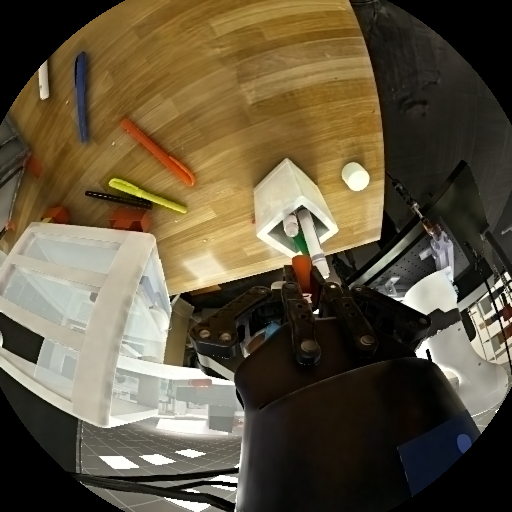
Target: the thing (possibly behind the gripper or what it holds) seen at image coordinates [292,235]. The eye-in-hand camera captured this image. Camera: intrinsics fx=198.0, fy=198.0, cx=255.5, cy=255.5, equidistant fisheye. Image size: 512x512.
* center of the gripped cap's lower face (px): (300, 258)
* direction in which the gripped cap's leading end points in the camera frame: [0.02, -0.89, 0.45]
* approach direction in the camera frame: [-0.03, -0.76, 0.65]
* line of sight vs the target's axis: 44.9°
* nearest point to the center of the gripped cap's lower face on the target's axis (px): (297, 257)
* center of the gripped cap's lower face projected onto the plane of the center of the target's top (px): (295, 236)
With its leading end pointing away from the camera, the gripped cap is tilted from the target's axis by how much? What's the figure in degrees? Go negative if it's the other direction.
-12.2
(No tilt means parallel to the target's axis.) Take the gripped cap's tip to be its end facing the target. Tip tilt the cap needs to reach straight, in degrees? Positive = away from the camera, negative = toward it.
+12.2°
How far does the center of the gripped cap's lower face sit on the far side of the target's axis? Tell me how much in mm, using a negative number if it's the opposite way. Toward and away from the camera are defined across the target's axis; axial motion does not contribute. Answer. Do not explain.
+2.5
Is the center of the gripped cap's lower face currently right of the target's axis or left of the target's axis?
right
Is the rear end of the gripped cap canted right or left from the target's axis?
left
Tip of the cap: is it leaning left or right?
Right.
